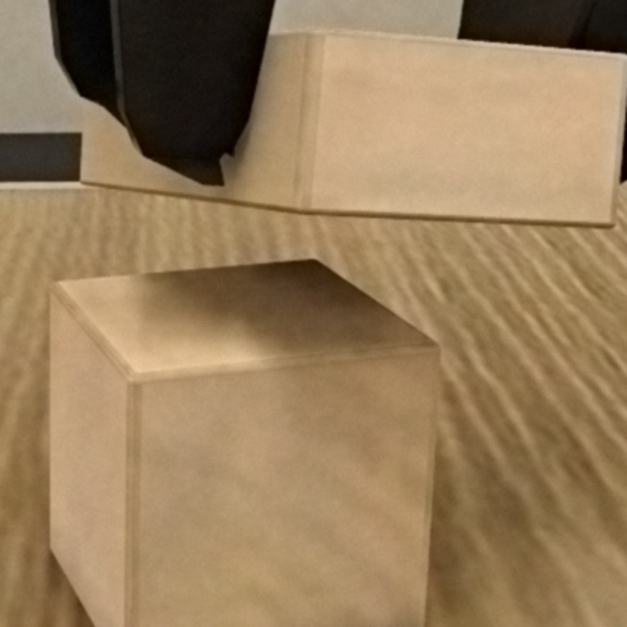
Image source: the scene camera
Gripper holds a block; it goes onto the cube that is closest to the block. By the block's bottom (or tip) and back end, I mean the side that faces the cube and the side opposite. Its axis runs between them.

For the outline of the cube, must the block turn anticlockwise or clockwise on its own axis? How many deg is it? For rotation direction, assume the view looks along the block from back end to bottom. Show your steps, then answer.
Across its bottom, its midline runs from [168, 197] to [441, 210]
Matched to the cube, that would run from [167, 197] to [444, 210]
So it's rolled about 2° anticlockwise
Answer: Clockwise, 2°
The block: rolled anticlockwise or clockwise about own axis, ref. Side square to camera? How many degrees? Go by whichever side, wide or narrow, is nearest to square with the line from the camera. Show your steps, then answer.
Across its bottom, its midline runs from [168, 197] to [441, 210]
Square to the camera, that would run from [160, 195] to [459, 213]
So it's rolled about 24° anticlockwise
Answer: Anticlockwise, 24°
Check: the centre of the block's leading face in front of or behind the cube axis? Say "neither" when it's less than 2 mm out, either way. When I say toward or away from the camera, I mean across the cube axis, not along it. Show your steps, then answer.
Bottom at [309, 204], cube at [234, 309]
Gap along the axis ≈ 8.7 mm
Pushed straight on, it lands at [307, 291]
Its miss has a component of 19.1 px away from the viewer
Scale that way ≈ 3.08 px/mm
Offset = 19.1 / 3.08 = 6.2 mm
Answer: Behind
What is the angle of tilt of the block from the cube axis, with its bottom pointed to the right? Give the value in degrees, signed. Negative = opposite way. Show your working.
Bottom at [309, 204]
10 mm back along its center line: [316, 98]
If it were straight, that would be at [311, 99]
The difference has a component of 5.3 px to the right
At about 10.65 px/mm, that's 5.3 / 10.65 = 0.5 mm
Its back end leans asin(0.5 / 10) = 3° that way, so its bottom points to the left
Answer: -3
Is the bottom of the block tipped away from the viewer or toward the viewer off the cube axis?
Toward
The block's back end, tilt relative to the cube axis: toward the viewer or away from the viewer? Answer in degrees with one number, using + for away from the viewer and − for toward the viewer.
12
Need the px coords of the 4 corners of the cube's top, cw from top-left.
[45, 279], [318, 254], [448, 343], [129, 378]
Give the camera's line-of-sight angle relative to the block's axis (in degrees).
88°
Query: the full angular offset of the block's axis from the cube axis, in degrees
13°
